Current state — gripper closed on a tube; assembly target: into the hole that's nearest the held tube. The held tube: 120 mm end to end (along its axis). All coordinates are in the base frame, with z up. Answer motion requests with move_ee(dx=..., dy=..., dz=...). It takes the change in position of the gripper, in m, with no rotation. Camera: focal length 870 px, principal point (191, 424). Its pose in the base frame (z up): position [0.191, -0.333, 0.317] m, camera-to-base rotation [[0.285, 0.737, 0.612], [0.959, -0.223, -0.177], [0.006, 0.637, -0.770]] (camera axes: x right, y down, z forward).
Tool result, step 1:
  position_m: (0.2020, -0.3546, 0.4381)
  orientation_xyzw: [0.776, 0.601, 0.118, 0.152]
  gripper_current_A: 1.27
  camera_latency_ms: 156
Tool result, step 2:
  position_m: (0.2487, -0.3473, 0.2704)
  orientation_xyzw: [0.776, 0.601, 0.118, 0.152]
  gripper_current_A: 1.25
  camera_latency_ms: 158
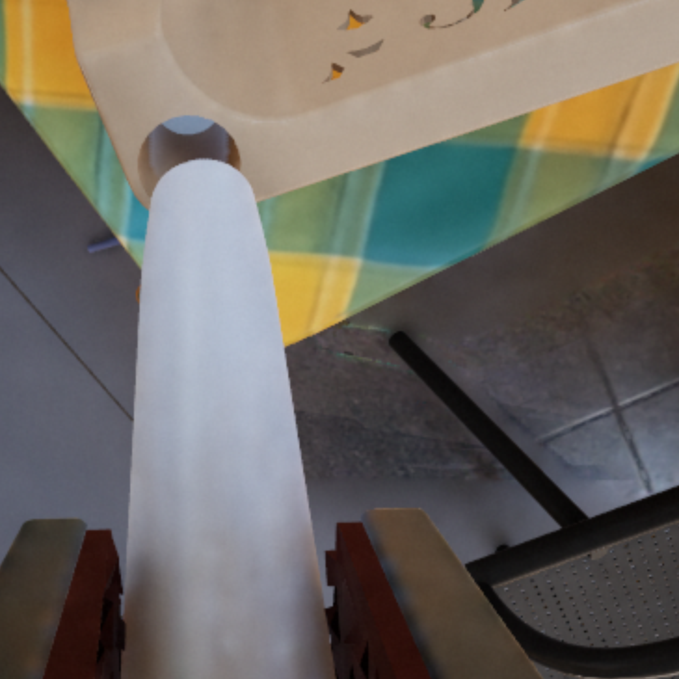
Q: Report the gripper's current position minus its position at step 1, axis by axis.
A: (0.0467, 0.0073, -0.1677)

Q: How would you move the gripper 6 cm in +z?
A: move_ee(dx=0.0000, dy=0.0000, dz=0.0600)
